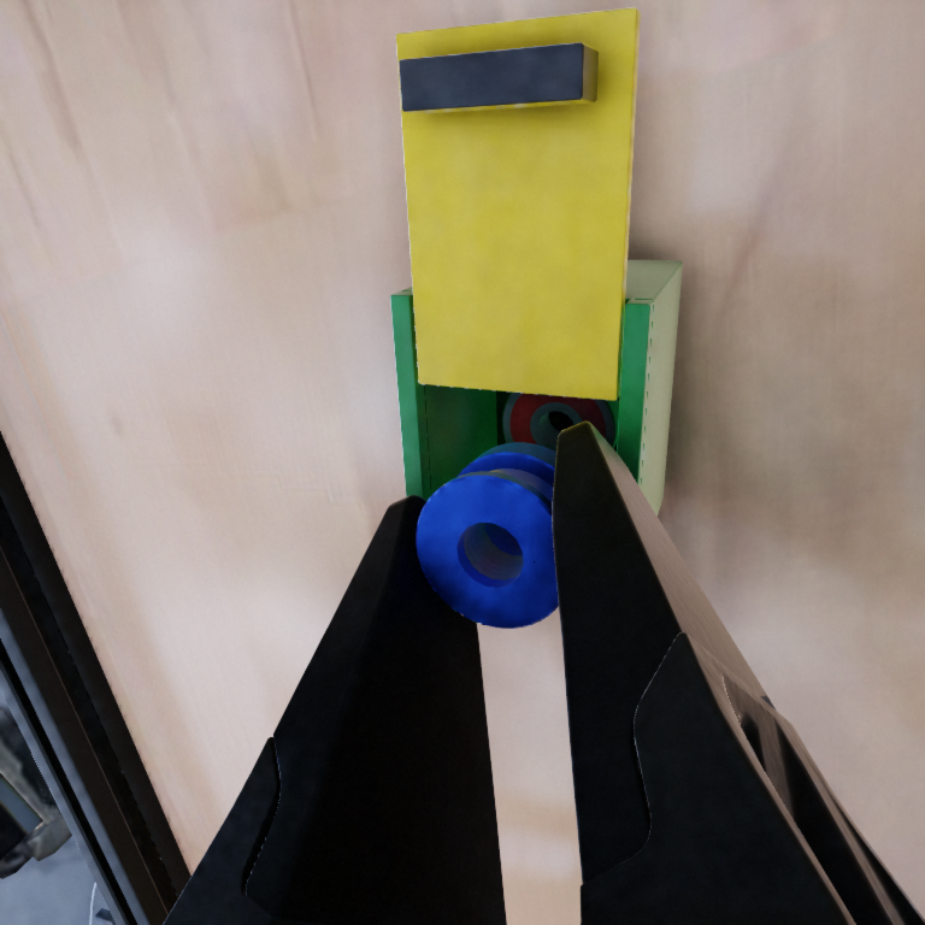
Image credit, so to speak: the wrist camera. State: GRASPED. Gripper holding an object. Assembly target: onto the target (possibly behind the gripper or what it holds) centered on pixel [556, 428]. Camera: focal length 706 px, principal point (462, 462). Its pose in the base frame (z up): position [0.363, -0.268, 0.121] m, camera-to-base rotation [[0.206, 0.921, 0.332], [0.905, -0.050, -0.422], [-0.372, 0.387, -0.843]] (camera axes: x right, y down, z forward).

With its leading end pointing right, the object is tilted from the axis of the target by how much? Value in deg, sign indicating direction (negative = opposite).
1
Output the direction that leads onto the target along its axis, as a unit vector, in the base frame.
[0.00, 0.00, -1.00]
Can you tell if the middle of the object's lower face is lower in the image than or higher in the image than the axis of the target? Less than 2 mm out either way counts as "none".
Lower
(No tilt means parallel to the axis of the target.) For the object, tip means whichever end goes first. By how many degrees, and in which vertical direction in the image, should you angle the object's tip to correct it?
5° up
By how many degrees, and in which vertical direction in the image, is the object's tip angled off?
5° down
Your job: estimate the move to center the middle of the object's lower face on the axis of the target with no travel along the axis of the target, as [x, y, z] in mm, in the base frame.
[-3.8, -1.3, 0.0]
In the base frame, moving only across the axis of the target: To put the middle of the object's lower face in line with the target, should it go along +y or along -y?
-y
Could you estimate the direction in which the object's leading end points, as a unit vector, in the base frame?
[0.08, 0.01, -1.00]
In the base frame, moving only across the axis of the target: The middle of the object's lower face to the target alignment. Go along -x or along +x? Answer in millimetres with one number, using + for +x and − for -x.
-3.8
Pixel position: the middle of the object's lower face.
(526, 512)
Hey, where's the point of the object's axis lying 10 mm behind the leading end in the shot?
(501, 541)
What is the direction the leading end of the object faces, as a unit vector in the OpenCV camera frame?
[0.39, -0.31, 0.87]
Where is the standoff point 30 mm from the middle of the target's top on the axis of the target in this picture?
(494, 511)
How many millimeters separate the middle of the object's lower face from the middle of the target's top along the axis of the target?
22.8 mm
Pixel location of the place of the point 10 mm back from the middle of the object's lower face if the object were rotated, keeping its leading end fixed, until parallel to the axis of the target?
(502, 547)
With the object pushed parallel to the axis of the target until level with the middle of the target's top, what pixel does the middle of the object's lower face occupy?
(567, 449)
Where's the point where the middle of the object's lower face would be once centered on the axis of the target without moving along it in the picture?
(512, 487)
